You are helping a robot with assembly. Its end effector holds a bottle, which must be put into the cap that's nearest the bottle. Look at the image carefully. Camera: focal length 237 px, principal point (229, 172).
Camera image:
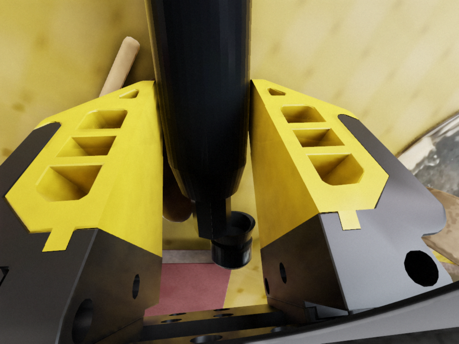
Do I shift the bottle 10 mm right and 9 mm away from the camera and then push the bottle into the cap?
Not yet. Tilt the bottle's tail end 3° away from the camera, pivoting on its leading end. Then make that move, and slide it straight in.
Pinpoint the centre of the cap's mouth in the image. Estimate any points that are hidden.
(231, 223)
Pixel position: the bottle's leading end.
(212, 227)
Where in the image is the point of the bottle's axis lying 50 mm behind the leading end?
(207, 132)
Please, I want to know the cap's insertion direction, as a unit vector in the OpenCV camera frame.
[0.00, 0.91, 0.41]
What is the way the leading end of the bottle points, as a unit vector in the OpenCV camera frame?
[0.01, 0.89, 0.45]
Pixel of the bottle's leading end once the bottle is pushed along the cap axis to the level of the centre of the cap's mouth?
(213, 233)
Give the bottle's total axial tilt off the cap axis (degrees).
3°
